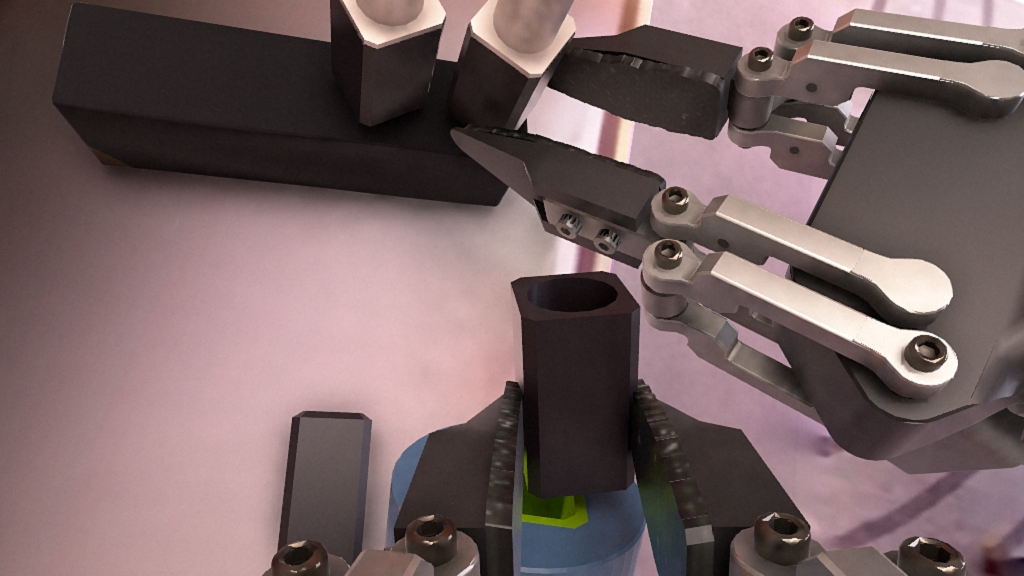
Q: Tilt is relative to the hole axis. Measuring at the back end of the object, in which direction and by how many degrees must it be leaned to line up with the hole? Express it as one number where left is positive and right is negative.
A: -9°

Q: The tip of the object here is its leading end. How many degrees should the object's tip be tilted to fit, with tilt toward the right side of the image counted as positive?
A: -9°

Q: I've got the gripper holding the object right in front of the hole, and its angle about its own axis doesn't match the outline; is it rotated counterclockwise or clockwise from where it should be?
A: It's rotated 8° counterclockwise from where it should be.

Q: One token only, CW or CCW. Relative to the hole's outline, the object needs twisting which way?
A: CW

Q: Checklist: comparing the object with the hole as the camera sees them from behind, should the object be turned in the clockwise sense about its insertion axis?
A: Yes

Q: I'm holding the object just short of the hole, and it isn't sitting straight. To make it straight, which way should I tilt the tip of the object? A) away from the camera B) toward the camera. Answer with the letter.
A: B

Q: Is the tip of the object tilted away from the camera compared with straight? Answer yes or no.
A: yes

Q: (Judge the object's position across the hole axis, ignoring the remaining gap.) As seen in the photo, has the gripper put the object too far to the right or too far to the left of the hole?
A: It has put it too far to the right.

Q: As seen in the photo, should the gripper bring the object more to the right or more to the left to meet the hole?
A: It should bring it more to the left.

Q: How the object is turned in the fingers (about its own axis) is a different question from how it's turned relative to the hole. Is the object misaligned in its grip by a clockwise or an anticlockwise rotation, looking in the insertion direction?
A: Anticlockwise

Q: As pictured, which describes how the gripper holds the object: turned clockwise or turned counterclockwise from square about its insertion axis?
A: It's held turned counterclockwise from square.

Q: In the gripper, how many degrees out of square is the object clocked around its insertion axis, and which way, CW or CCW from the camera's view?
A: 8° CCW
